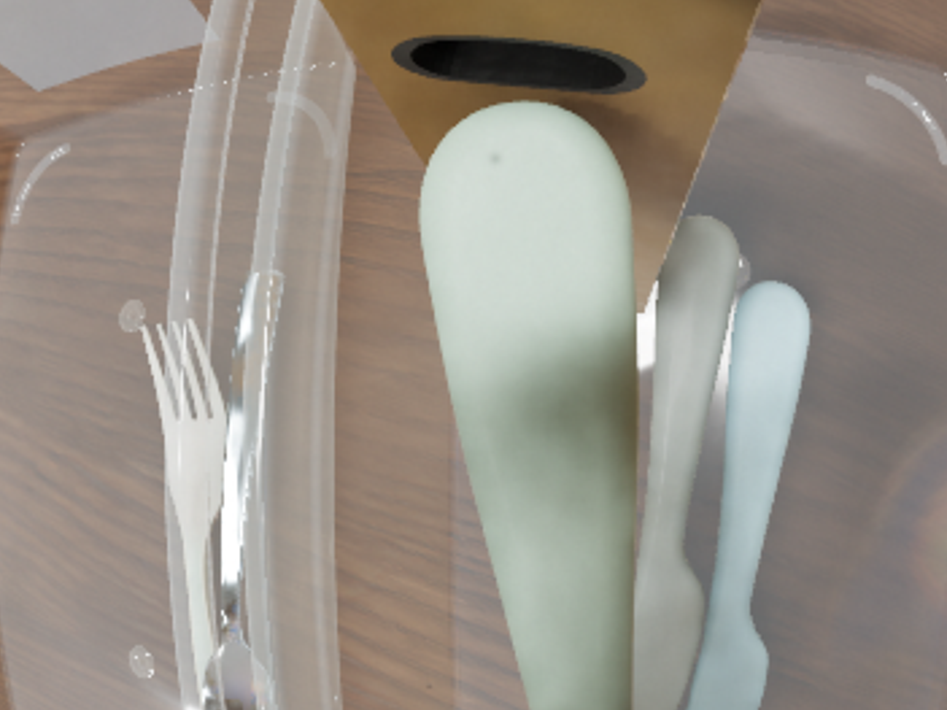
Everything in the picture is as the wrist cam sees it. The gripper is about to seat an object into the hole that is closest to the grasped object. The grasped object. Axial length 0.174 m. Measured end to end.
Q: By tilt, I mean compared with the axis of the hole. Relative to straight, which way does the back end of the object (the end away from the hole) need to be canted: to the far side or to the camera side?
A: Camera side

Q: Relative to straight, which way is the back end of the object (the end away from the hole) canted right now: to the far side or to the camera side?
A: Far side

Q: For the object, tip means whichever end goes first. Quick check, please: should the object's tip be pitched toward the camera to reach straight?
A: No

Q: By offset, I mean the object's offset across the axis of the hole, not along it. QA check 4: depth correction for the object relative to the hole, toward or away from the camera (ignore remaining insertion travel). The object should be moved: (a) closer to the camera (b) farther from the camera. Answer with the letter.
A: a

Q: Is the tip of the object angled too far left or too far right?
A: Too far left

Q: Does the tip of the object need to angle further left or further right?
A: Further right

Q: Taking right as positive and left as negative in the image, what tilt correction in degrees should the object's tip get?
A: 17°
